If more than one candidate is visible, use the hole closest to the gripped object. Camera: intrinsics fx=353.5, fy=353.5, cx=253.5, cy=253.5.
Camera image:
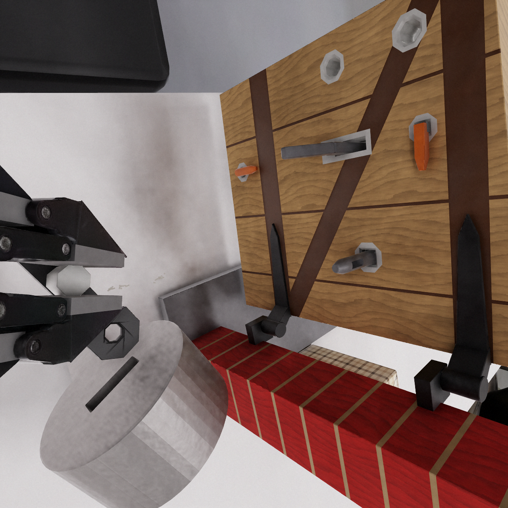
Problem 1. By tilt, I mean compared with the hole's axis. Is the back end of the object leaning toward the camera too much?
No
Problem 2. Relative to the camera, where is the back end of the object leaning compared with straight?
Away from the camera
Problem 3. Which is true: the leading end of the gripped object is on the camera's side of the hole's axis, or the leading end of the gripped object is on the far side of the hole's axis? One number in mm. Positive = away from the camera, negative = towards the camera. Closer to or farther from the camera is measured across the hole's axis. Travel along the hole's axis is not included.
1.4
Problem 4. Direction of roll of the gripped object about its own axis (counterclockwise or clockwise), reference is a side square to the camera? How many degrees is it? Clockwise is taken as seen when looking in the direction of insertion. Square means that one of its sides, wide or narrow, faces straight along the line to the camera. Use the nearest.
9° counterclockwise
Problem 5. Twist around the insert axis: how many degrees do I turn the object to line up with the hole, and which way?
5°, clockwise
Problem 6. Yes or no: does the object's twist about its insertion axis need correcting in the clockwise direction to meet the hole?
Yes
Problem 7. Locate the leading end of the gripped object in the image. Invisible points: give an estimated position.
[129, 348]
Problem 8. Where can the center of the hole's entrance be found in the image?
[112, 382]
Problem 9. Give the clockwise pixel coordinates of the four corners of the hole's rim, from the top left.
[132, 355], [139, 360], [90, 413], [84, 405]
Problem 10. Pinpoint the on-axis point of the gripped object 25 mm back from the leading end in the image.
[96, 316]
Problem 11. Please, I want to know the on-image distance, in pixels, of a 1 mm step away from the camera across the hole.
0.9
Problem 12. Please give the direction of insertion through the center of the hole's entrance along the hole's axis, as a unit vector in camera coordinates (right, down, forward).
[0.49, 0.76, 0.43]
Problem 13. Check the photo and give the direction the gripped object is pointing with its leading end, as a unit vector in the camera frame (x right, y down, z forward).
[0.53, 0.76, 0.38]
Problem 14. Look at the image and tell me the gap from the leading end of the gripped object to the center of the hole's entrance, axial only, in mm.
6.0
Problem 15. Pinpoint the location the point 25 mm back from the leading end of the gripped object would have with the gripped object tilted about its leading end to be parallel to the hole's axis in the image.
[97, 316]
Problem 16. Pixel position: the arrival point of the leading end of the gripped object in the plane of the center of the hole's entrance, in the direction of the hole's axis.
[137, 356]
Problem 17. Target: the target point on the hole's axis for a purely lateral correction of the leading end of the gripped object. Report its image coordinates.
[104, 375]
